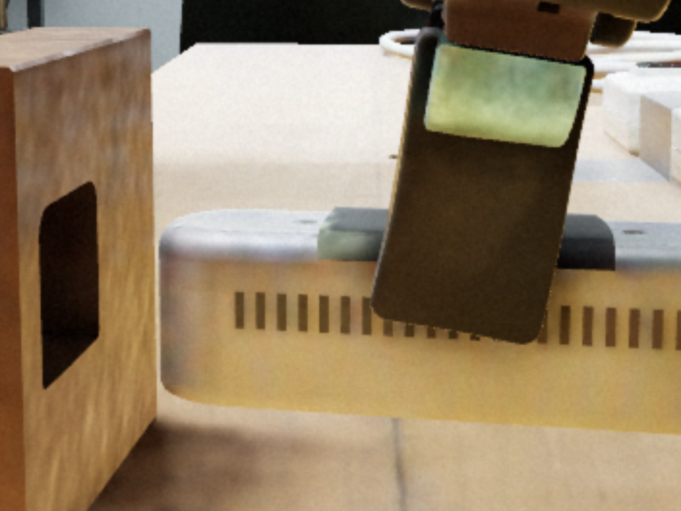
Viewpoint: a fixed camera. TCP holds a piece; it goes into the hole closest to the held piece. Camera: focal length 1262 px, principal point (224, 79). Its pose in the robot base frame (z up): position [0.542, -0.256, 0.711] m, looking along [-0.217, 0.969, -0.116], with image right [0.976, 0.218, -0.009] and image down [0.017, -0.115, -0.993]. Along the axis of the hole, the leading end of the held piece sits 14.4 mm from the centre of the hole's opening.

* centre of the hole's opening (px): (71, 278)
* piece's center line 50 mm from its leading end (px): (512, 316)
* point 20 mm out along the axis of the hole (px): (200, 285)
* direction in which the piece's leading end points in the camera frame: [-0.98, -0.01, 0.20]
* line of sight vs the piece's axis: 76.0°
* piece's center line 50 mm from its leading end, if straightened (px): (512, 320)
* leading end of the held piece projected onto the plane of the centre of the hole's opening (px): (68, 295)

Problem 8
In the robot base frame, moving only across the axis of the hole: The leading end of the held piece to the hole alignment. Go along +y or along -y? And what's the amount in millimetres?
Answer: +y, 1.4 mm

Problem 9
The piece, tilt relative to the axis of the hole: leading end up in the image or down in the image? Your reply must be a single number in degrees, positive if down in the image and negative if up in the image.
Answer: 0.6

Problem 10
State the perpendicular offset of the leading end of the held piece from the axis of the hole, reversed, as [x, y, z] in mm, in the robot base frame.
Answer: [0.0, 1.4, 2.1]

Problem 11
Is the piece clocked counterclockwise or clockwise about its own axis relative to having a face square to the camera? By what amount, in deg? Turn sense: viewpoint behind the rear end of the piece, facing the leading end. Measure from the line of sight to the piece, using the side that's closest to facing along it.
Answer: counterclockwise, 15.1°

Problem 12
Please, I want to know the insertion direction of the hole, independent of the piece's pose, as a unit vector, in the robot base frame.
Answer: [-1.00, 0.00, 0.00]

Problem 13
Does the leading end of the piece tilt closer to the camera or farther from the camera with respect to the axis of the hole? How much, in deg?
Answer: closer, 1.0°

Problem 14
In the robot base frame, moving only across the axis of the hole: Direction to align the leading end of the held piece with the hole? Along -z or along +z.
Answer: +z

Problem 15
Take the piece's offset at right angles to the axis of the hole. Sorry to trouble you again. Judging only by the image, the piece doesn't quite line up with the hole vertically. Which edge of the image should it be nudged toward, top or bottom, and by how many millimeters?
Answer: Top, 2.5 mm

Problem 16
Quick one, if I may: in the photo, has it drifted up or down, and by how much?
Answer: Down, 2.5 mm

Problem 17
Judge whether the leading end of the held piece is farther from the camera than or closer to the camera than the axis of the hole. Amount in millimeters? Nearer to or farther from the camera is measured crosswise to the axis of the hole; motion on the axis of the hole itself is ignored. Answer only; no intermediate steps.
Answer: closer, 0.8 mm
